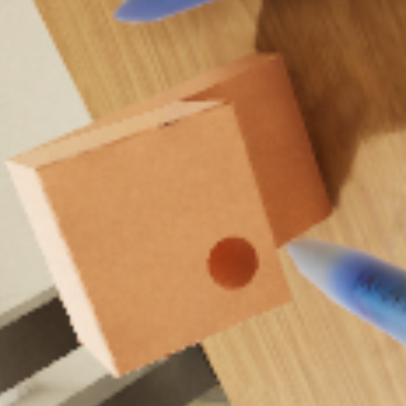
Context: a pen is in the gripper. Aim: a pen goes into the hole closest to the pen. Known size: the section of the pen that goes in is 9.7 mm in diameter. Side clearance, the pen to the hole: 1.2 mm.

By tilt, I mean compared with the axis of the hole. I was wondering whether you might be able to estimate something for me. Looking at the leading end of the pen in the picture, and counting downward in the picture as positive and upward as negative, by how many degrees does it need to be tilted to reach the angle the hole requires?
+4.3°
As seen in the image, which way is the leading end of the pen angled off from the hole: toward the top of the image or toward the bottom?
top
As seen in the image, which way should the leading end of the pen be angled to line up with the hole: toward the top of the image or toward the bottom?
bottom
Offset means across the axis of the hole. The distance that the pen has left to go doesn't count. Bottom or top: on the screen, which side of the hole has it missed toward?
top
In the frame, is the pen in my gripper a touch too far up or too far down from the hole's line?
up
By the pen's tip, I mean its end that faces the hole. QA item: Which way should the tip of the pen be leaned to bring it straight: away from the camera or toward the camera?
The tip should be leaned 4.3° toward the camera.
